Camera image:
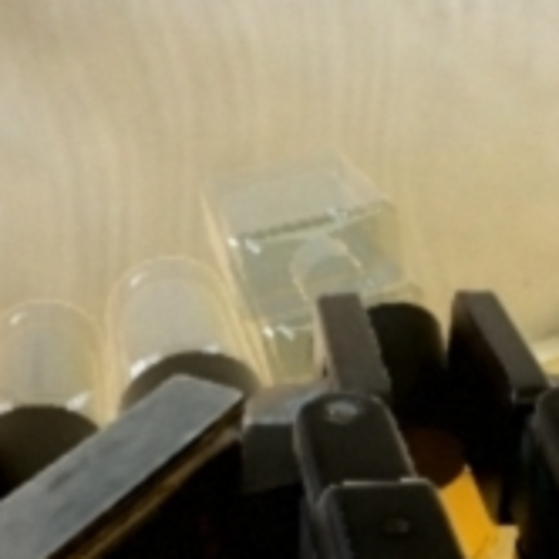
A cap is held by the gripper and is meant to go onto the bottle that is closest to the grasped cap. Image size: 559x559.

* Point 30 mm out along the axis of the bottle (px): [376, 348]

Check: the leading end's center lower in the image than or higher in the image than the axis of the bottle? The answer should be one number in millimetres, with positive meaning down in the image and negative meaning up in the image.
1.9

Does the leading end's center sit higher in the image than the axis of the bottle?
No
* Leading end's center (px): [388, 341]
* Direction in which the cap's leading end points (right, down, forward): [0.00, -0.58, 0.81]
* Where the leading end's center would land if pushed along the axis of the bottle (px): [354, 293]
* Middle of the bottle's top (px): [334, 285]

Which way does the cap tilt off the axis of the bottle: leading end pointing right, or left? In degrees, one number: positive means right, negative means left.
6

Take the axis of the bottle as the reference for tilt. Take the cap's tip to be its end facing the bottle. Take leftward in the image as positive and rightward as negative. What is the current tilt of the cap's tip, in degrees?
-6°
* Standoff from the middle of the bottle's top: 23.3 mm

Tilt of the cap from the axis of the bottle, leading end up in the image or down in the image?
Up

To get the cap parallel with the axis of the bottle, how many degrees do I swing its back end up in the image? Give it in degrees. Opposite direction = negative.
22
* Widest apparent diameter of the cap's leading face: 110 px
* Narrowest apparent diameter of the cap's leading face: 75 px
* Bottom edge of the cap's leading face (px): [382, 378]
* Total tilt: 23°
